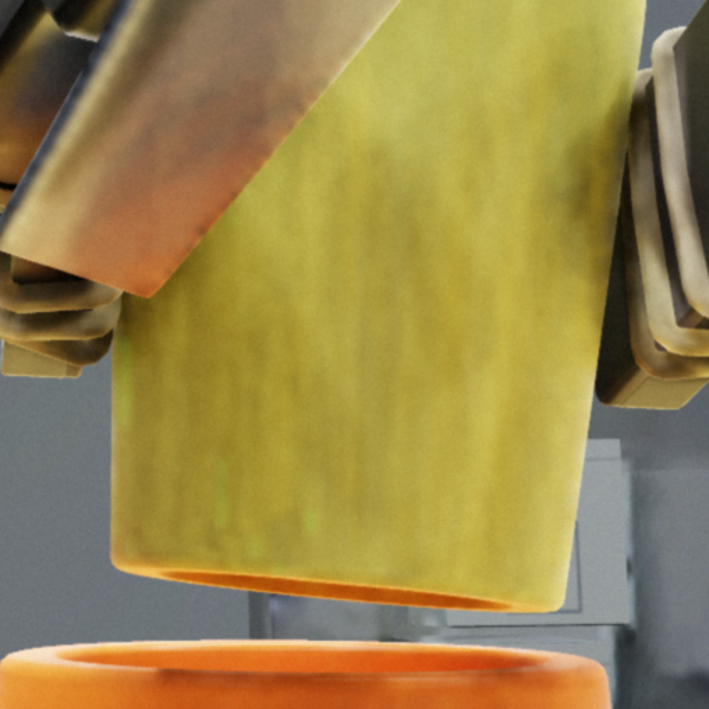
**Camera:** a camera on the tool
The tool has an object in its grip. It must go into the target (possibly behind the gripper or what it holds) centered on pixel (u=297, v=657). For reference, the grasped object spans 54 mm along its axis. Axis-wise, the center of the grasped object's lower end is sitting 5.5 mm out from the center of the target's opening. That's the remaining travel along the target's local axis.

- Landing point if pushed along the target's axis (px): [334, 661]
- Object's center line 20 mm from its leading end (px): [349, 347]
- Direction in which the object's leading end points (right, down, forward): [-0.10, 0.97, -0.20]

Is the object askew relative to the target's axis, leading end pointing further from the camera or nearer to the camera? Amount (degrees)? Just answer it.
Nearer, 4°

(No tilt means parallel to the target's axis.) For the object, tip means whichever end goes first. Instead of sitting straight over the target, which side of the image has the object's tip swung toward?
Left

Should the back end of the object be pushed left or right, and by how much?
Left, 6°

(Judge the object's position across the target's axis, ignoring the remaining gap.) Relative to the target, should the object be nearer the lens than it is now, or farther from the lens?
Farther
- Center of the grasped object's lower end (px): [332, 591]
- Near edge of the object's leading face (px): [336, 580]
